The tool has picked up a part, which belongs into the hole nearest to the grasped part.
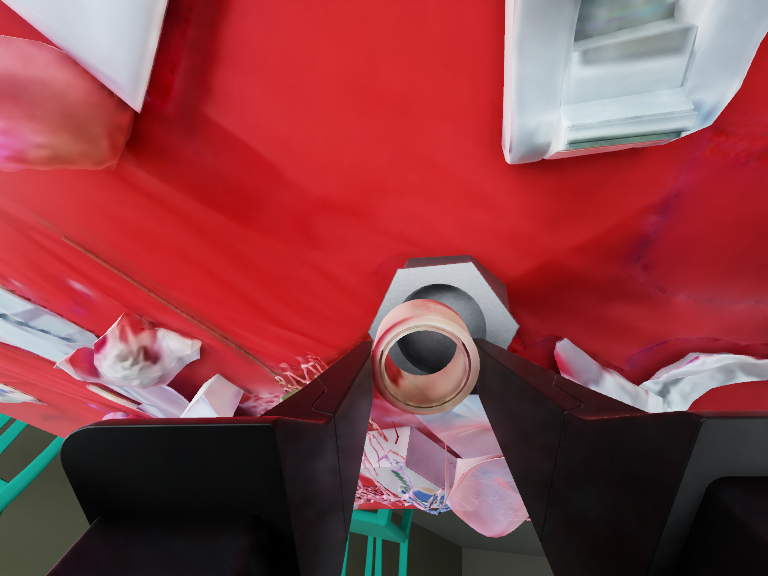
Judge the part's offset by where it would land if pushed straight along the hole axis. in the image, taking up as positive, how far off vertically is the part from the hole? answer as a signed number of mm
-5 mm
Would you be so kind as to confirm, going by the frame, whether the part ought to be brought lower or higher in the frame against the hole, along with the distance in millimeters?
Higher, 5 mm
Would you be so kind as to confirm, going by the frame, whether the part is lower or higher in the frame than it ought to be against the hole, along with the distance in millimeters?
Lower, 5 mm
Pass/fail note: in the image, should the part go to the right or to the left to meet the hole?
To the right
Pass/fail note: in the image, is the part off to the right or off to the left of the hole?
Off to the left
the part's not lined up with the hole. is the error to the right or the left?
to the left
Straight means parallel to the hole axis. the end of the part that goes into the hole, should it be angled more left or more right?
right
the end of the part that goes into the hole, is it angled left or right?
left
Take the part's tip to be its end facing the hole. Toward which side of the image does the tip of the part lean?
Left
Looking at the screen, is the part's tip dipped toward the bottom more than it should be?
No
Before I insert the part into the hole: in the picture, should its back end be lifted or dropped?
Lifted
